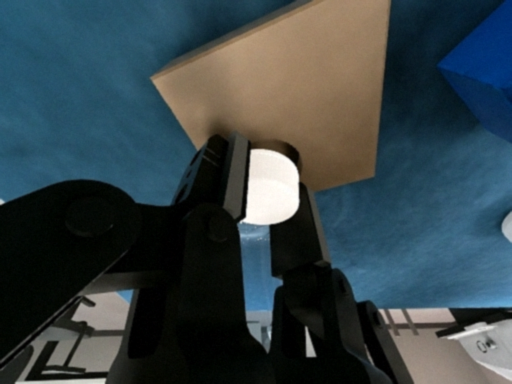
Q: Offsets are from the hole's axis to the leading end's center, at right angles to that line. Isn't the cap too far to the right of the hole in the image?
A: No

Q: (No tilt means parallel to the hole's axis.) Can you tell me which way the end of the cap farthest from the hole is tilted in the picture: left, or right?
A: Left

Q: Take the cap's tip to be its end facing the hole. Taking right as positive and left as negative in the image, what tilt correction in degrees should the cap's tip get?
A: -7°

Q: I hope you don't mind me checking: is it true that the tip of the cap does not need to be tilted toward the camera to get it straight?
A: Yes

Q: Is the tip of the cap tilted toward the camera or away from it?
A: toward

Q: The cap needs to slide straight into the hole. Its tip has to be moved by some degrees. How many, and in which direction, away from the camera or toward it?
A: 7 degrees, away from the camera.

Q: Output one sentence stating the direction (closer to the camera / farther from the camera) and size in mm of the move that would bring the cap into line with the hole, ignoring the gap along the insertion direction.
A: Move it 3.4 mm farther from the camera.

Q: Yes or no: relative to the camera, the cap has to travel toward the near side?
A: No

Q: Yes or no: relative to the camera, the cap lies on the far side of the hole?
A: No
